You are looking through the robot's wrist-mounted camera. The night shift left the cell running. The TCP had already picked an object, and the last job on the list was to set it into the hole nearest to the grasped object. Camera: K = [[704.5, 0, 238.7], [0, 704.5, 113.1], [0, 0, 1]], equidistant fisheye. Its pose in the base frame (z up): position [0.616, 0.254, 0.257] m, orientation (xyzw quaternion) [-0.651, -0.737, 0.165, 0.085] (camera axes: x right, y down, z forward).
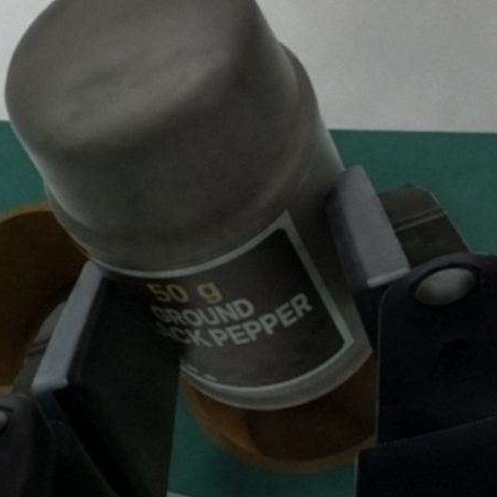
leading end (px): x=273, y=297
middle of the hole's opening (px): x=302, y=342
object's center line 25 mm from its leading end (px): x=234, y=230
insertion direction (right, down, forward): [0.30, 0.60, 0.74]
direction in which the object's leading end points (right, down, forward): [0.29, 0.63, 0.72]
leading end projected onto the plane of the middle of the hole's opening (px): x=295, y=328
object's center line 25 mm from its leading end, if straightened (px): x=231, y=235
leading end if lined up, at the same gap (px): x=282, y=313

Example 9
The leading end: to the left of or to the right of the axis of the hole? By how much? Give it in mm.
1.5 mm left

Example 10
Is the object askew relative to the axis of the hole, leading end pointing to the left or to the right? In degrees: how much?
1° left

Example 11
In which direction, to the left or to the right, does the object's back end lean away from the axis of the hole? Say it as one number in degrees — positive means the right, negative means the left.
1

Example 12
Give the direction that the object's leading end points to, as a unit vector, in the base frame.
[0.30, 0.25, -0.92]

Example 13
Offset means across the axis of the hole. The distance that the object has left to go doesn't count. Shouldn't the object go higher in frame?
No

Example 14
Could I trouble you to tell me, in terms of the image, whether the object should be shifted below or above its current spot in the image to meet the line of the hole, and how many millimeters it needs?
Below, 3.5 mm

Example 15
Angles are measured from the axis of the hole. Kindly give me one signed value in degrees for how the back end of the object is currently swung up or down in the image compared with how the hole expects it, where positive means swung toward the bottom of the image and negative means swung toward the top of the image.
-2°

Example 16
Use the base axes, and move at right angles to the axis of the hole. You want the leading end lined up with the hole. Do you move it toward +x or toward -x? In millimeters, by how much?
2.9 mm +x

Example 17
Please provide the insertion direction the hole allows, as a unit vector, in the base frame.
[0.27, 0.26, -0.93]
